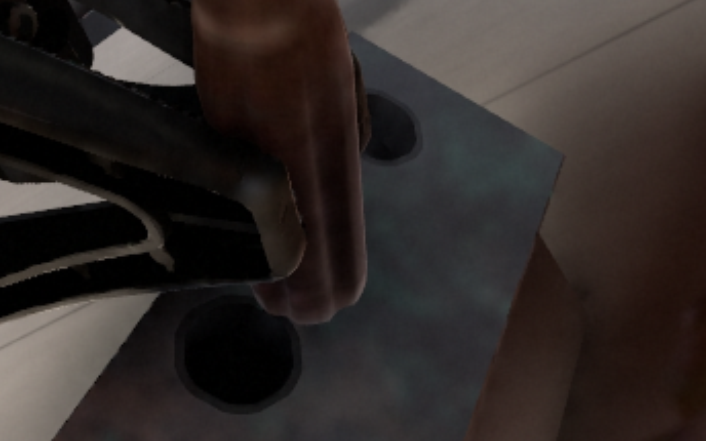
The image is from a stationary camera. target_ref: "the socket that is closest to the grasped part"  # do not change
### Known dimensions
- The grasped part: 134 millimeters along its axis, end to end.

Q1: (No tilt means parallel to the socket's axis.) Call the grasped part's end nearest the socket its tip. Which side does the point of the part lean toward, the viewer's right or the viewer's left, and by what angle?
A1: The viewer's right, 20.0°

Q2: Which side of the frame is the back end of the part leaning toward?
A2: Left

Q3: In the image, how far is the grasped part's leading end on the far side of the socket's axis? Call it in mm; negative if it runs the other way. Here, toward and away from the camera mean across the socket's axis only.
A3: 5

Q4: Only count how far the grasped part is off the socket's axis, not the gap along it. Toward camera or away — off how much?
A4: 5 mm away from the camera.
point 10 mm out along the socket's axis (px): (255, 318)
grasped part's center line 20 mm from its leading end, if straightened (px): (361, 190)
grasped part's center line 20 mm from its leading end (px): (293, 177)
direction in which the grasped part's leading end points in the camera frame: [0.00, 0.58, 0.81]
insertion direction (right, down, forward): [-0.35, 0.52, 0.78]
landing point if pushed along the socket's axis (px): (280, 338)
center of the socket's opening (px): (239, 351)
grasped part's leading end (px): (310, 284)
